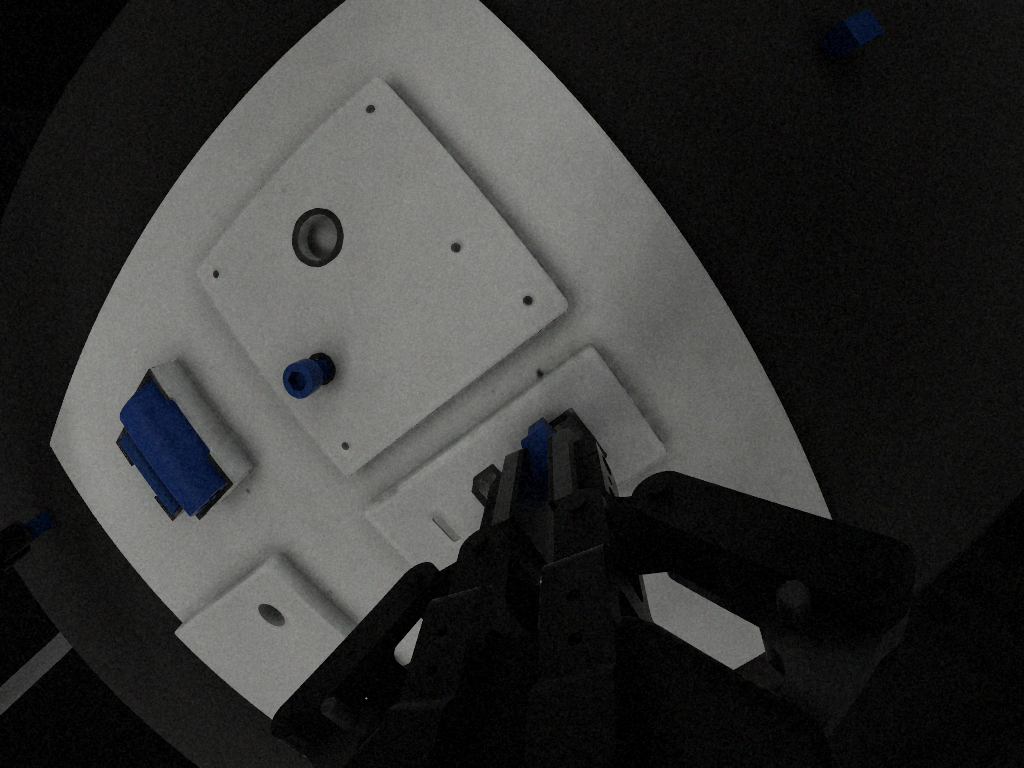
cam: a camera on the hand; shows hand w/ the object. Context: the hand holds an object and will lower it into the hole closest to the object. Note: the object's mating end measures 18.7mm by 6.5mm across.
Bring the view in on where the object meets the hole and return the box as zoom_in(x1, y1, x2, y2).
zoom_in(500, 390, 650, 540)
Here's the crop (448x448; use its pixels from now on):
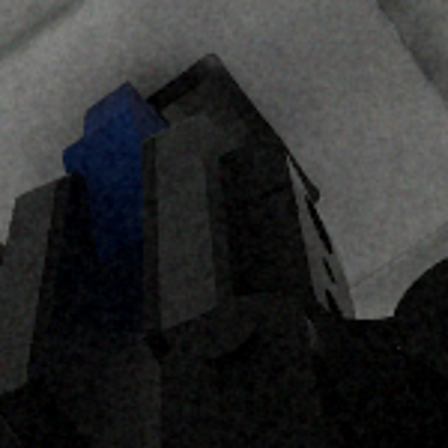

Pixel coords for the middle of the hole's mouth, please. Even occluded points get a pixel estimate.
(230, 154)

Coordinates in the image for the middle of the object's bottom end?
(154, 150)

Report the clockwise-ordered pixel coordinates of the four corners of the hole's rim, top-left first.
(158, 111), (209, 76), (300, 195), (250, 228)

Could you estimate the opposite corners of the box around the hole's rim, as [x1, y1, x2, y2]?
[158, 76, 300, 228]

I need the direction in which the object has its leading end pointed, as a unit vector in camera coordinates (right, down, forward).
[0.07, -0.38, 0.92]

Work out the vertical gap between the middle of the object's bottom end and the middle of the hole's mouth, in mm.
3 mm

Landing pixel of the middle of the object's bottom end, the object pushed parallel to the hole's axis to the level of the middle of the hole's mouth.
(154, 141)

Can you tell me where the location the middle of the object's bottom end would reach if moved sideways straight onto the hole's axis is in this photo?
(232, 164)

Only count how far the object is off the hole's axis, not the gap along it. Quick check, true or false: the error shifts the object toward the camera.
True

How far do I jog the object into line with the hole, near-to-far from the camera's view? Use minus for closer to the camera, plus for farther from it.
+3 mm

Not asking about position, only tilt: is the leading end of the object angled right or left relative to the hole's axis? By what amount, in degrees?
right, 1°

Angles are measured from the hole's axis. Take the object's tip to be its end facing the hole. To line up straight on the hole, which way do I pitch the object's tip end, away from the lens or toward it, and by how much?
Away from the lens, 6°
